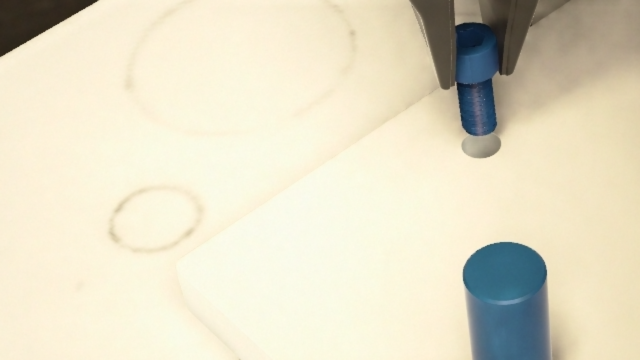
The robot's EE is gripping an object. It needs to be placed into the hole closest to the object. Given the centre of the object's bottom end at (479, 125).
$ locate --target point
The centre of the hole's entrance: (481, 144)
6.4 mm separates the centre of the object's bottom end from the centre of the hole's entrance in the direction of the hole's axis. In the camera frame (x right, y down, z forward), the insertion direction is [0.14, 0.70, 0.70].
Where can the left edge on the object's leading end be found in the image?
(461, 127)
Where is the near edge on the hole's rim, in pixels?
(482, 157)
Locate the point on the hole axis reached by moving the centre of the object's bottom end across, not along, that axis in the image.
(479, 124)
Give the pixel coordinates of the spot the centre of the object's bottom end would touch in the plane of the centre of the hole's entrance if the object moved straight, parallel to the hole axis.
(481, 145)
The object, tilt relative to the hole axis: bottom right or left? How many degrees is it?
right, 1°
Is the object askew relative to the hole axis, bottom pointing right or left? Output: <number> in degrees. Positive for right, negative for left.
+1
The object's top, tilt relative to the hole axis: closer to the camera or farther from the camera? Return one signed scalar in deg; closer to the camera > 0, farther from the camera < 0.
-4
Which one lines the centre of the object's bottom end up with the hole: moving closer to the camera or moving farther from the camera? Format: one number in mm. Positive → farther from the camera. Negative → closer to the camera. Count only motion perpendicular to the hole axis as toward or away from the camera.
+0.3
